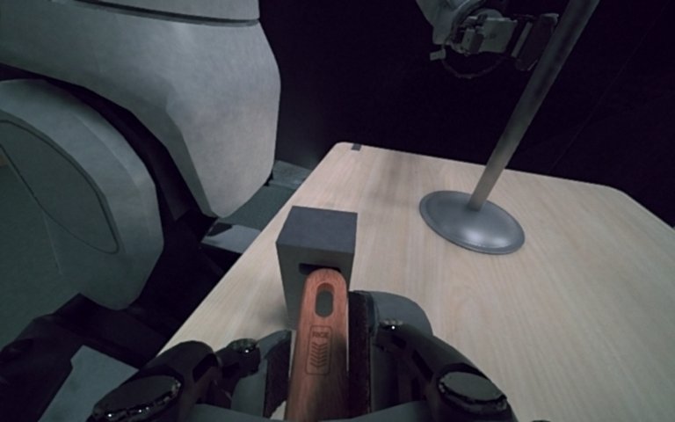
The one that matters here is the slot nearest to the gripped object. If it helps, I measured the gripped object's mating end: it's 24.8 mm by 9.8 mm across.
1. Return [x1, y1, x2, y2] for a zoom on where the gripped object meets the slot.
[260, 192, 490, 422]
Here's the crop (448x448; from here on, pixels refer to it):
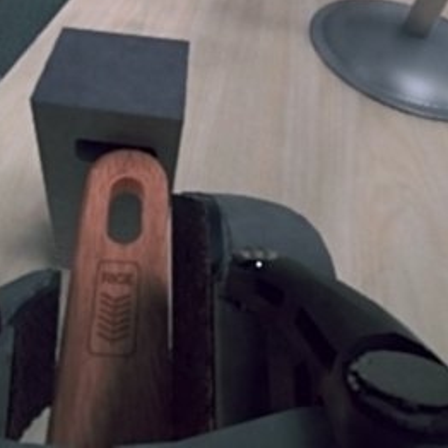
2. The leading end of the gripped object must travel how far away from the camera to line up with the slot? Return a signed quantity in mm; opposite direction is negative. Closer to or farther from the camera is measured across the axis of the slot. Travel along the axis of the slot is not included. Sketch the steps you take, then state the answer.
Leading end at (129, 155), slot at (115, 154)
Gap along the axis ≈ 1.9 mm
Pushed straight in, it lands at (130, 150)
Its miss has a component of 6.5 px towards the camera
Scale that way ≈ 1.86 px/mm
Offset = 6.5 / 1.86 = 3.5 mm
So: 3.5
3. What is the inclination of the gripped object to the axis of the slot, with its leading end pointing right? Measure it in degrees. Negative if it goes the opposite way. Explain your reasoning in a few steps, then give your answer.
Leading end at (129, 155)
50 mm back along its center line: (115, 337)
If it were straight, that would be at (96, 333)
The difference has a component of 19.1 px right
At about 4.29 px/mm, that's 19.1 / 4.29 = 4.5 mm
Its rear end leans asin(4.5 / 50) = 5° that way, so its leading end points left
So: -5
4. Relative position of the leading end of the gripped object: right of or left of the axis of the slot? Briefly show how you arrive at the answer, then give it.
Leading end at (129, 155), slot at (115, 154)
Gap along the axis ≈ 1.9 mm
Pushed straight in, it lands at (130, 150)
Its miss has a component of 13.7 px right
Scale that way ≈ 3.04 px/mm
Offset = 13.7 / 3.04 = 4.5 mm
So: Right
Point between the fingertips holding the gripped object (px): (115, 302)
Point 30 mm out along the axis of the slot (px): (96, 244)
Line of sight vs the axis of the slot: 54°
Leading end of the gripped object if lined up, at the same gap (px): (114, 159)
